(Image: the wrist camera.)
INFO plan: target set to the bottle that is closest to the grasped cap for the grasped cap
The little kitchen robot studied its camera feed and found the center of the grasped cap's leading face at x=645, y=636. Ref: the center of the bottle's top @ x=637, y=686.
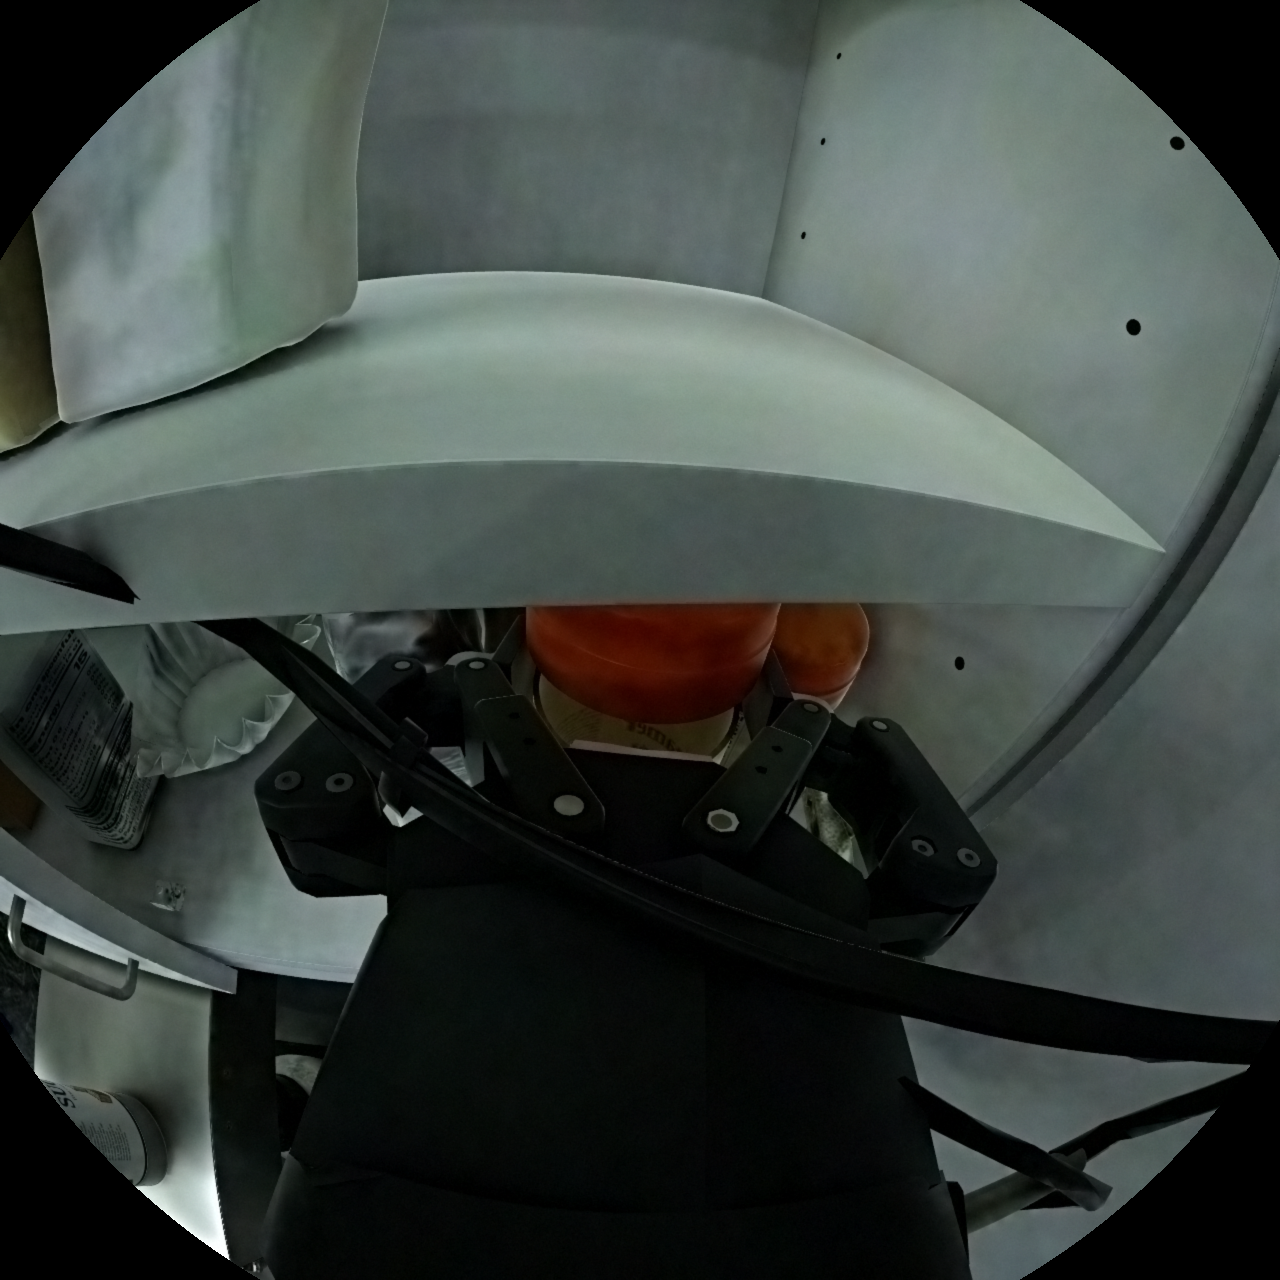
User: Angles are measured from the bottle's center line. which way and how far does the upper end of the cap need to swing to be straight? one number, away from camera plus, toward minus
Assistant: -7°

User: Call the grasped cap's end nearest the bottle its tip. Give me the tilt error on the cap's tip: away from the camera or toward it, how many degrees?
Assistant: Toward the camera, 7°

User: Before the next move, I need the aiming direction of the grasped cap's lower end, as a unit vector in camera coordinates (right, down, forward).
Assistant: [-0.14, 0.79, 0.60]

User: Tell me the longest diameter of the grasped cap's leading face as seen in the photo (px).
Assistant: 237

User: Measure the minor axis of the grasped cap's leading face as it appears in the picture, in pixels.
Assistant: 145

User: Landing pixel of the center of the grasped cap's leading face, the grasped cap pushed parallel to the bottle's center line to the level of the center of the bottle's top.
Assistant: x=638, y=671

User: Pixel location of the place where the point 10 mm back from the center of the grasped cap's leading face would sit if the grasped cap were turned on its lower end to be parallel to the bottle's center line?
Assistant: x=649, y=612

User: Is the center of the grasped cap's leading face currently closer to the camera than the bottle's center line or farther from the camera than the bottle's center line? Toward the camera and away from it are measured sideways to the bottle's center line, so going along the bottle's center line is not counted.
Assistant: farther

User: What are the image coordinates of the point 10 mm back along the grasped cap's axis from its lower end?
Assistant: x=650, y=610

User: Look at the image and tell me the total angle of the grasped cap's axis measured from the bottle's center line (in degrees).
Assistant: 7
